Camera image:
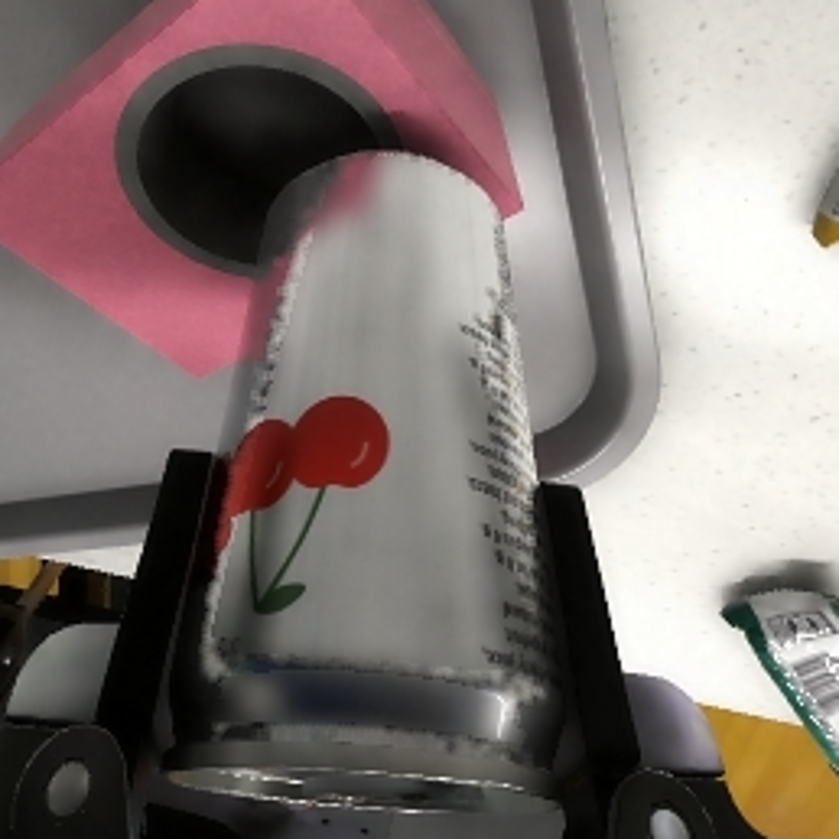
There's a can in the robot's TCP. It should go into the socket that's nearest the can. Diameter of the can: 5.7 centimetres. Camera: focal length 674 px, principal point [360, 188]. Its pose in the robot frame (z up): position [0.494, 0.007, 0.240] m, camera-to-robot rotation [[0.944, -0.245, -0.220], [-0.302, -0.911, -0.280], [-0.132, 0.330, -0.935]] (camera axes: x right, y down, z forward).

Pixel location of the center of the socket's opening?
[261, 177]

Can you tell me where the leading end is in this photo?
[384, 220]

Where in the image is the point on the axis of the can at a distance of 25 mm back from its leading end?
[381, 303]

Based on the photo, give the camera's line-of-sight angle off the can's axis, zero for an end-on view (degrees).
47

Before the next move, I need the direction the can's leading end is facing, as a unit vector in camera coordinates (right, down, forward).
[0.05, -0.70, 0.71]

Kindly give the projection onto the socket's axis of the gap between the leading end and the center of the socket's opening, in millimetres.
6

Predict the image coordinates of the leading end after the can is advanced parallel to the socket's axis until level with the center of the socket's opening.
[384, 204]

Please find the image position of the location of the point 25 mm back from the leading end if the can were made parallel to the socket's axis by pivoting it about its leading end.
[384, 295]

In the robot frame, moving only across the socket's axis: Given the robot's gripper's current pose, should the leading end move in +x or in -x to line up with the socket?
-x

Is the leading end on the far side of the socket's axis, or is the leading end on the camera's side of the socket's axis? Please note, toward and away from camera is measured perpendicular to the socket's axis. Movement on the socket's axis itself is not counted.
far side

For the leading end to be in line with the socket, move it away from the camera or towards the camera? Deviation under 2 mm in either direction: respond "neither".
towards

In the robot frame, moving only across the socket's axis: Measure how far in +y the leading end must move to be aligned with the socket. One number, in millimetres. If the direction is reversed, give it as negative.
+17

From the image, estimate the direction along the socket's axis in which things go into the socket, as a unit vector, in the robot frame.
[0.00, 0.33, -0.95]

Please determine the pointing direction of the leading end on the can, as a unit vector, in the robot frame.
[0.07, 0.42, -0.90]

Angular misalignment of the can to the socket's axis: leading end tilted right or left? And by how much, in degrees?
1 deg right

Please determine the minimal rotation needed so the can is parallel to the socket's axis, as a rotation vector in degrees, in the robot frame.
[-6, 4, 1]

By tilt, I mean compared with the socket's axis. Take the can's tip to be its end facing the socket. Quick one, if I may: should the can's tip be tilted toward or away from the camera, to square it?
Away
